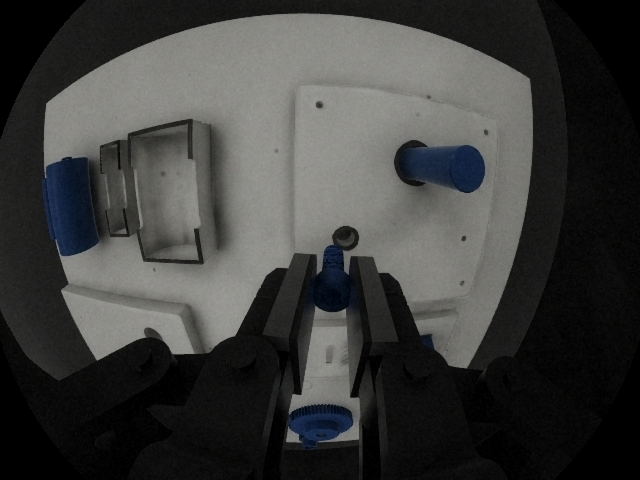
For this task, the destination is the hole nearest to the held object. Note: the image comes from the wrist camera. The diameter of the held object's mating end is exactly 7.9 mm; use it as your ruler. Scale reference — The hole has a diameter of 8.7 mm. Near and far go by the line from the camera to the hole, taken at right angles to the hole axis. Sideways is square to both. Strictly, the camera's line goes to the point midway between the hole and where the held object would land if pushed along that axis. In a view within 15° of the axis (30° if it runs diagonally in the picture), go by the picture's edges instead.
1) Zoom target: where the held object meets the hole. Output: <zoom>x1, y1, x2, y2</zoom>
<zoom>290, 190, 400, 300</zoom>
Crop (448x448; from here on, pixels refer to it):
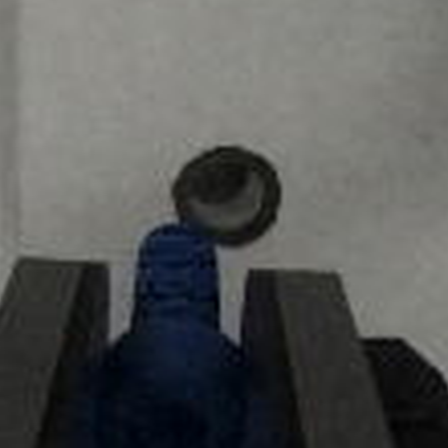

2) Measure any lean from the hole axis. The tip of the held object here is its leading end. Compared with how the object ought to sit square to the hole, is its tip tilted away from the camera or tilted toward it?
Toward it

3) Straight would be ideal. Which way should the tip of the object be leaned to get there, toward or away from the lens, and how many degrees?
Away from the lens, 4.1°

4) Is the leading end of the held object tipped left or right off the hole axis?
right

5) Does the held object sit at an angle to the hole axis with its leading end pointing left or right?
right
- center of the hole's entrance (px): (228, 197)
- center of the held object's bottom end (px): (177, 257)
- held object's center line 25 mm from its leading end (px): (172, 417)
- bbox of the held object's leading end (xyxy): [137, 222, 217, 292]
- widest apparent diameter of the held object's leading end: 81 px
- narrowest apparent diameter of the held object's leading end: 69 px
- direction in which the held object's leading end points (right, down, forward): [0.07, -0.44, 0.90]
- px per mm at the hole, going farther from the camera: 8.0
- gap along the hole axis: 16.9 mm
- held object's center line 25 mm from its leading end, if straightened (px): (211, 385)
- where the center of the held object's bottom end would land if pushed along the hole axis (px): (163, 201)
